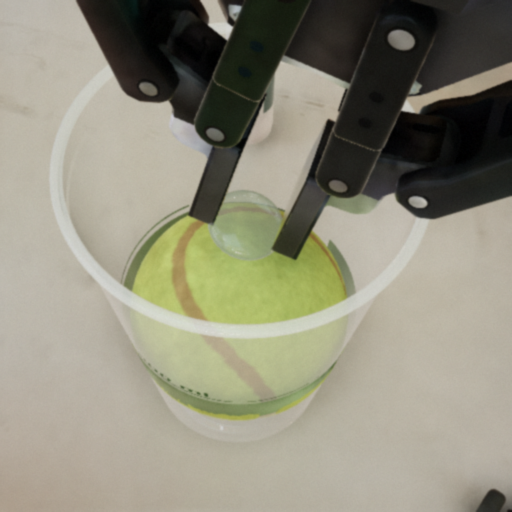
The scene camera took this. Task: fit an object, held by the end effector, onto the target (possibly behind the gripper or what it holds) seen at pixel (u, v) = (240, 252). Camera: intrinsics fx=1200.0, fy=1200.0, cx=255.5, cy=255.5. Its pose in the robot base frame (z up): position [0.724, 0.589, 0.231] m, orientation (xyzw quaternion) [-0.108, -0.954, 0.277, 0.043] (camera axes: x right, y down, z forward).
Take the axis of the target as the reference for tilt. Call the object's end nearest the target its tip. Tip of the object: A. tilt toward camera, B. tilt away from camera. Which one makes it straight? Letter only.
A
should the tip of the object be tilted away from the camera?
no
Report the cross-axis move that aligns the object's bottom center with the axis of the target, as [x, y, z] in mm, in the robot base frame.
[1.2, 1.8, 0.0]
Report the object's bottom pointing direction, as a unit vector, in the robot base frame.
[0.18, -0.12, -0.98]
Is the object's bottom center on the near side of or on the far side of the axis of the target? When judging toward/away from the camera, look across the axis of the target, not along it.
Far side
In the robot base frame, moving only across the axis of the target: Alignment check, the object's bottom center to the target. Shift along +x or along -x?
+x
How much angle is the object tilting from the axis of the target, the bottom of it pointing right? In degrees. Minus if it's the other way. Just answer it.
-12
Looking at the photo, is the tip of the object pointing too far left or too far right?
It's pointing too far left.
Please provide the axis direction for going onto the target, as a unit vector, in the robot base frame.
[0.00, 0.00, -1.00]
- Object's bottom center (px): (243, 230)
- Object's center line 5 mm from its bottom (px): (247, 221)
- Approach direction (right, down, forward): [-0.02, 0.54, 0.84]
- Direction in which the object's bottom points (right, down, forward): [-0.22, 0.46, 0.86]
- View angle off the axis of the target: 33°
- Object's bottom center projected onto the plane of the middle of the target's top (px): (243, 246)
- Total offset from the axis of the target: 2.2 mm
